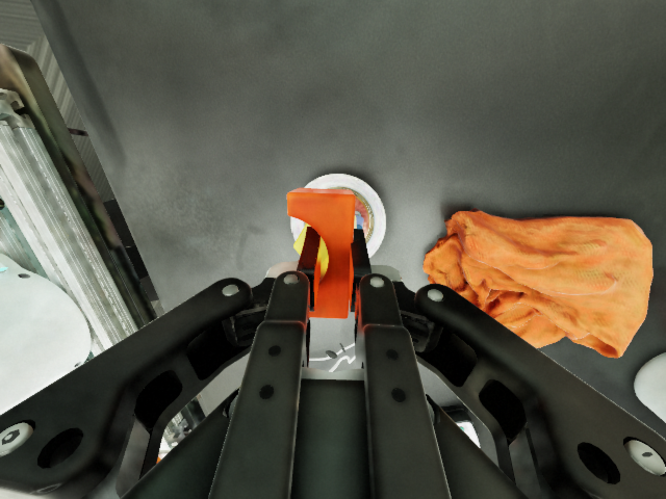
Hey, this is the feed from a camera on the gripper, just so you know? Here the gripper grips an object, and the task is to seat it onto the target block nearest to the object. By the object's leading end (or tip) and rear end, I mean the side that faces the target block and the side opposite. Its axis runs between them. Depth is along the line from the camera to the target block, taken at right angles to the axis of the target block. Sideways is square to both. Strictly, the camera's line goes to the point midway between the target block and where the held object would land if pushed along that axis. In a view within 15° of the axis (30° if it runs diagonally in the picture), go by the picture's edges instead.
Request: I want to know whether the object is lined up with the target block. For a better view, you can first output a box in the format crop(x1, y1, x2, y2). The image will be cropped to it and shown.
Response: crop(240, 150, 430, 340)
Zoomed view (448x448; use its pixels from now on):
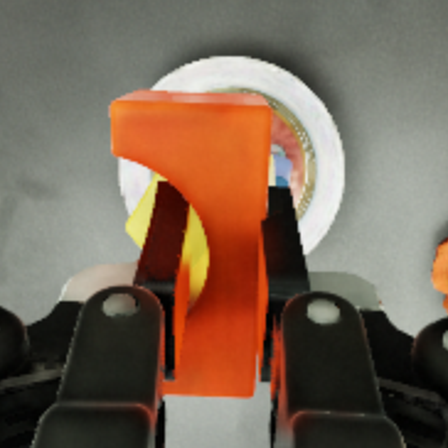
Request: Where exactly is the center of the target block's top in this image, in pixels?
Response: (200, 225)
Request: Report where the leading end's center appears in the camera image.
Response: (195, 220)
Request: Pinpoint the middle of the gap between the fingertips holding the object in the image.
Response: (222, 226)
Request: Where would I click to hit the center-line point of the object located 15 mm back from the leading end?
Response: (192, 239)
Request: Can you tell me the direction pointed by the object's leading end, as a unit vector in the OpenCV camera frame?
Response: [0.02, -0.30, 0.95]
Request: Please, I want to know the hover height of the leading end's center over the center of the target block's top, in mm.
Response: 14
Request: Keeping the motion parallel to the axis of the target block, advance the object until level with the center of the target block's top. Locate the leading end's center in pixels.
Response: (204, 206)
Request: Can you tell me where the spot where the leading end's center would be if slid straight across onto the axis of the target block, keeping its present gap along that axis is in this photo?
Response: (190, 241)
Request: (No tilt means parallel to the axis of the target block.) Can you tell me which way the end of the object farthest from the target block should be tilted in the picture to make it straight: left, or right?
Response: Left
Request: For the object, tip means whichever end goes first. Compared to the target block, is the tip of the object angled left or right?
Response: Left.
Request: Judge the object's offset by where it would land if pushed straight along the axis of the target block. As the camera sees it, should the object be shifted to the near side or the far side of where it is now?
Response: the far side
